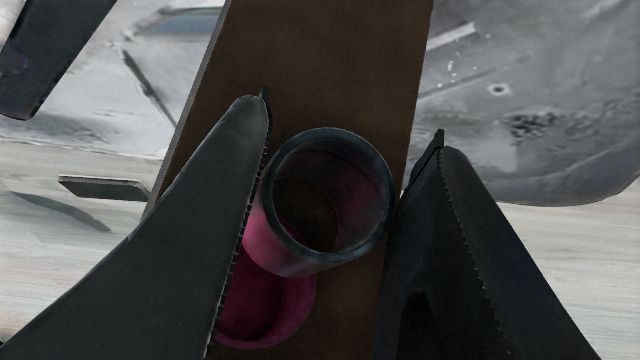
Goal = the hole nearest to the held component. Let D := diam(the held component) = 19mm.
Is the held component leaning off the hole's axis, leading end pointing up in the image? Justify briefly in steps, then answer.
Leading end at (292, 223)
20 mm back along its center line: (323, 199)
If it were straight, that would be at (341, 184)
The difference has a component of 17.4 px down in the image
At about 6.39 px/mm, that's 17.4 / 6.39 = 2.7 mm
Its rear end leans asin(2.7 / 20) = 8° that way, so its leading end points up in the image
Answer: Yes
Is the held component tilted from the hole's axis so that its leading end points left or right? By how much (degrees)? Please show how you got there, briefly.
Leading end at (292, 223)
20 mm back along its center line: (323, 199)
If it were straight, that would be at (341, 184)
The difference has a component of 17.4 px left
At about 6.31 px/mm, that's 17.4 / 6.31 = 2.8 mm
Its rear end leans asin(2.8 / 20) = 8° that way, so its leading end points right
Answer: Right, 8°
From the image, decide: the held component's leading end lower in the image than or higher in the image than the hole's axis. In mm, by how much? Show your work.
Leading end at (292, 223), hole at (250, 274)
Gap along the axis ≈ 4.7 mm
Pushed straight in, it lands at (283, 230)
Its miss has a component of 47.6 px up in the image
Scale that way ≈ 5.48 px/mm
Offset = 47.6 / 5.48 = 8.7 mm
Answer: Higher, 8.7 mm
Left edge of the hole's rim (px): (185, 268)
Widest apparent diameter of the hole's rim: 130 px
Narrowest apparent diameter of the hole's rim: 122 px
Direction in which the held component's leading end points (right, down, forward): [-0.27, 0.24, 0.93]
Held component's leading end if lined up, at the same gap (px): (258, 268)
